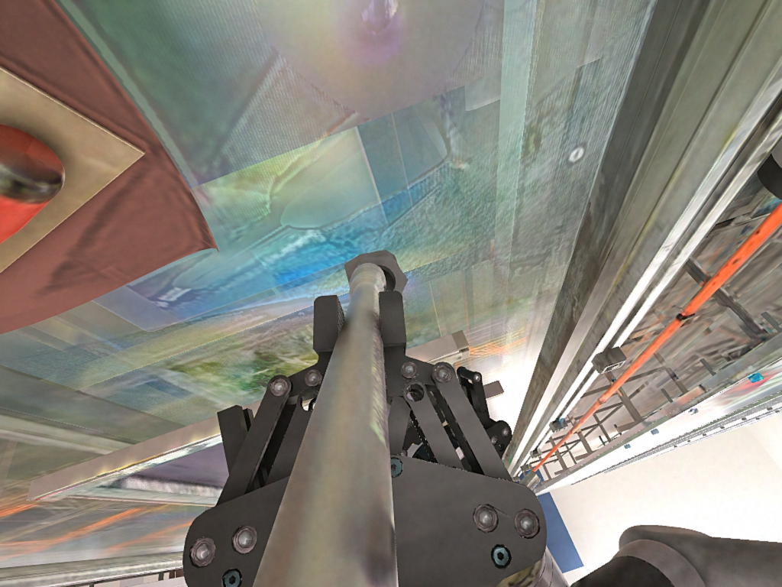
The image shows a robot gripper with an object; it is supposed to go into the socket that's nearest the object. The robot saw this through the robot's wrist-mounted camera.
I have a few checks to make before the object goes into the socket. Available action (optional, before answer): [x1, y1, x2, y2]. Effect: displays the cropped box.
[310, 200, 430, 320]
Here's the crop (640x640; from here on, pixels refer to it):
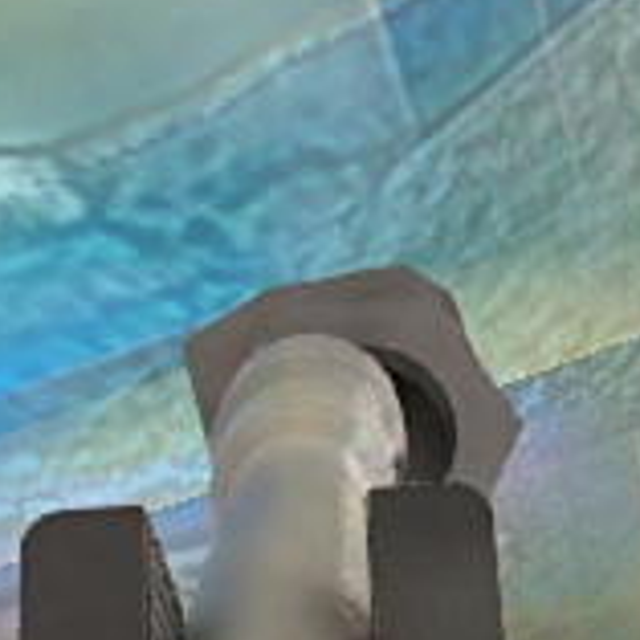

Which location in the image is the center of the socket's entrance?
[366, 434]

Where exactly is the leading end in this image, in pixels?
[312, 421]

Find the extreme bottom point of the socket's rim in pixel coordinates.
[366, 526]

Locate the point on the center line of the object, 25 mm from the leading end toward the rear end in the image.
[308, 451]

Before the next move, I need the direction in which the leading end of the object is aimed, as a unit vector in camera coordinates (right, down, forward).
[-0.04, -0.19, 0.98]

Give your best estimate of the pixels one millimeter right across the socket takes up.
7.2

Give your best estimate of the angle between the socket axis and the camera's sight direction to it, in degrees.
9

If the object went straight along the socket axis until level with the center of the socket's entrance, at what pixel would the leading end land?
[311, 428]

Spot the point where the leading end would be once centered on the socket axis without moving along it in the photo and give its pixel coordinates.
[367, 428]

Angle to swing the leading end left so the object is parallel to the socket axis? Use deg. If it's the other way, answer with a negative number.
1

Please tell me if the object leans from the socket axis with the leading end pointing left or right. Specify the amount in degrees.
1 degree right

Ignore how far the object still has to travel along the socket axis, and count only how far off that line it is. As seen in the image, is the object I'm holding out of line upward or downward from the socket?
upward

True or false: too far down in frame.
False

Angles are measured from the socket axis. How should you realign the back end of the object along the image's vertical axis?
Tilt it up

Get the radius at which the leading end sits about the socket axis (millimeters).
7.6
